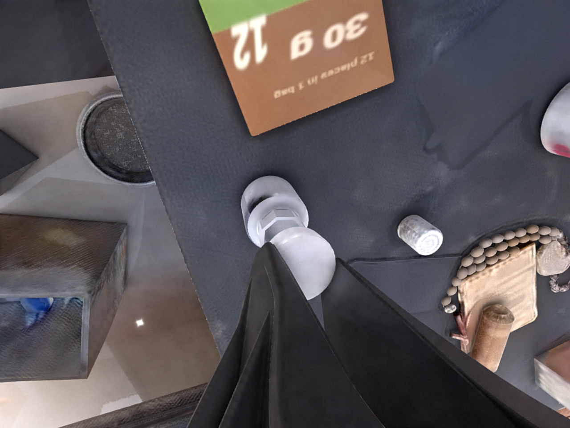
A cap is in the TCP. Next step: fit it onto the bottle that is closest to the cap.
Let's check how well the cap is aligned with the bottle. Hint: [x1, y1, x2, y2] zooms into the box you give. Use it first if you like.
[230, 190, 370, 330]
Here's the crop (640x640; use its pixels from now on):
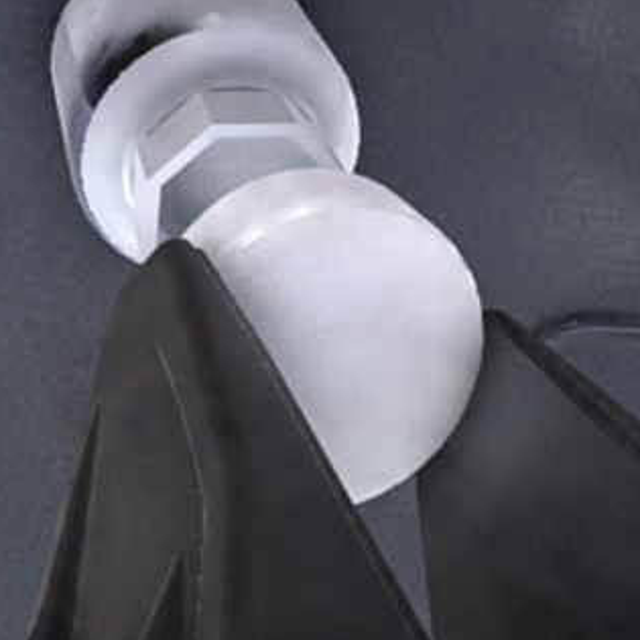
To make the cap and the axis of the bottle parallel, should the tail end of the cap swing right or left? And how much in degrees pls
Left, 7 deg
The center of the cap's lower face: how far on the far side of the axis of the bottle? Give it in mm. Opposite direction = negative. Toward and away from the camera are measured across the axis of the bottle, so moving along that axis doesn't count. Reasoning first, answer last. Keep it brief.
Leading end at (293, 312), bottle at (246, 216)
Gap along the axis ≈ 18.5 mm
Pushed straight on, it lands at (248, 208)
Its miss has a component of 7.1 px toward the camera
Scale that way ≈ 8.52 px/mm
Offset = 7.1 / 8.52 = 0.8 mm
So: -0.8
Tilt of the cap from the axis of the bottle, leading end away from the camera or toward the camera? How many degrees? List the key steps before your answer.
If it were straight, the cap would be seen about 37° from end-on
It's seen about 29° from end-on
Its tail end leans 37 - 29 = 8° toward the camera, so its leading end points away from the camera
So: Away, 8 deg
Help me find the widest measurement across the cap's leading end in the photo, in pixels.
309 px
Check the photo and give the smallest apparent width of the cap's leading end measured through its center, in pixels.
269 px
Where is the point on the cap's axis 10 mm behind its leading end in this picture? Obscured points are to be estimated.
(332, 360)
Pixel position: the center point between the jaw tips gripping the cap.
(302, 295)
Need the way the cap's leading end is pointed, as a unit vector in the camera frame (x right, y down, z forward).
[-0.28, -0.25, 0.93]
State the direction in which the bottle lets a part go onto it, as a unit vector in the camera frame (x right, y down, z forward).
[-0.22, -0.43, 0.88]
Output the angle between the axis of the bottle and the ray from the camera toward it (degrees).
33 deg
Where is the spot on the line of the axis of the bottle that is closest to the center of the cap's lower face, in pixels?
(291, 321)
